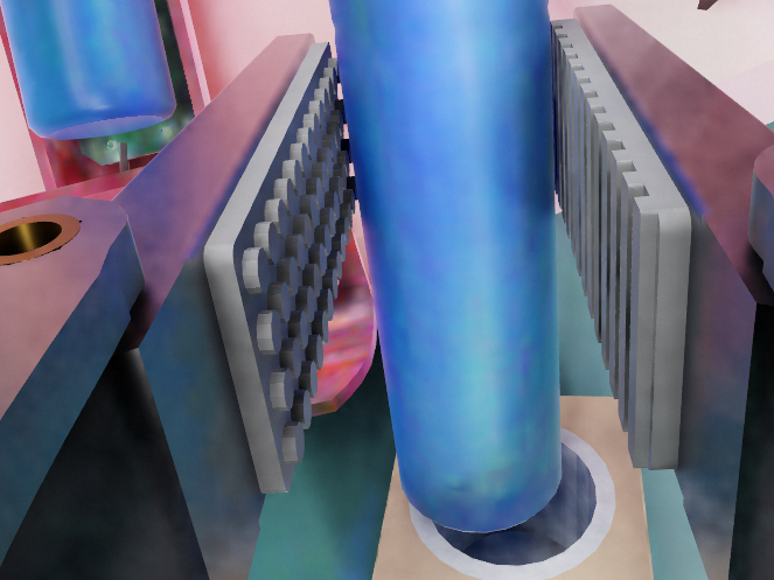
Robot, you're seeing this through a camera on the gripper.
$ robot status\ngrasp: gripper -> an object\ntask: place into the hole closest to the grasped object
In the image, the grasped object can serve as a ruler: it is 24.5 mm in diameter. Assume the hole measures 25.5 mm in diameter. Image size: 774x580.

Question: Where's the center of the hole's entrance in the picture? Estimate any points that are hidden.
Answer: [510, 491]

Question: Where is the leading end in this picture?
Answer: [480, 477]

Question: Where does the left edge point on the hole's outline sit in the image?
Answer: [426, 496]

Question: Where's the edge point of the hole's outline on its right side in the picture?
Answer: [595, 487]

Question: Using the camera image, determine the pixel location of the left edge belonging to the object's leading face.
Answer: [403, 482]

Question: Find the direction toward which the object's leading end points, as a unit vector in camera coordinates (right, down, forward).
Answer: [0.10, 0.87, 0.48]

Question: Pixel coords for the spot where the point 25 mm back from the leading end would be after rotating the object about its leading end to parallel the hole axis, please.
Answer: [469, 355]

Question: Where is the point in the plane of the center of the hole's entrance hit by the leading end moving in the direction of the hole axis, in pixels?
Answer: [481, 482]

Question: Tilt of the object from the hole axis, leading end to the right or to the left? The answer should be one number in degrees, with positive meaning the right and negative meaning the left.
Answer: 0

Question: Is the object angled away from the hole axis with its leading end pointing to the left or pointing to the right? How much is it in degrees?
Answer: 0 degrees

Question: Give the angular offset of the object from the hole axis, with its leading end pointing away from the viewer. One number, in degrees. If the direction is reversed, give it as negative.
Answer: -5

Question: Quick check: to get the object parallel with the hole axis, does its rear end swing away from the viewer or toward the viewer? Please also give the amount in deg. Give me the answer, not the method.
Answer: 5 degrees toward

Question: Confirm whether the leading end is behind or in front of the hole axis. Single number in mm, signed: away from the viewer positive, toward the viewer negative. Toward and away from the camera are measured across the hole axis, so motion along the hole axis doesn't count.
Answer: 2.1
